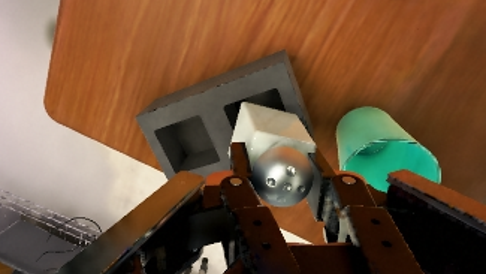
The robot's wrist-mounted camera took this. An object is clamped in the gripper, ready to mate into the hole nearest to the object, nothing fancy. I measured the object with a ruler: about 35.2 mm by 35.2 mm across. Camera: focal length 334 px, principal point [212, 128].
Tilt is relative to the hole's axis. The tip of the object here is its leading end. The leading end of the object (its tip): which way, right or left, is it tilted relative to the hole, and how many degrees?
Left, 9°
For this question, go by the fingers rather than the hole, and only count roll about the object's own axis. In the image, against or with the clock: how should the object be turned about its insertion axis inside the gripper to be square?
against the clock
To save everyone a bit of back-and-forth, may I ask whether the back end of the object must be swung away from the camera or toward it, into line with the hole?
Away
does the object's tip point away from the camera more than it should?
yes
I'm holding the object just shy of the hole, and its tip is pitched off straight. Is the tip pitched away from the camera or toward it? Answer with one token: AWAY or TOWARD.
AWAY
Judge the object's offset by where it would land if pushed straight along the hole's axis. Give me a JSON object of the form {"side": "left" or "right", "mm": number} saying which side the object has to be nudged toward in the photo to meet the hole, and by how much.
{"side": "left", "mm": 3}
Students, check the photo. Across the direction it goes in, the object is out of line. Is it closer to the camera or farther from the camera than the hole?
Farther
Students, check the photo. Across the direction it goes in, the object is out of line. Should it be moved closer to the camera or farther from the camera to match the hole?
Closer
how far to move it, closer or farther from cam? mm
closer, 5 mm
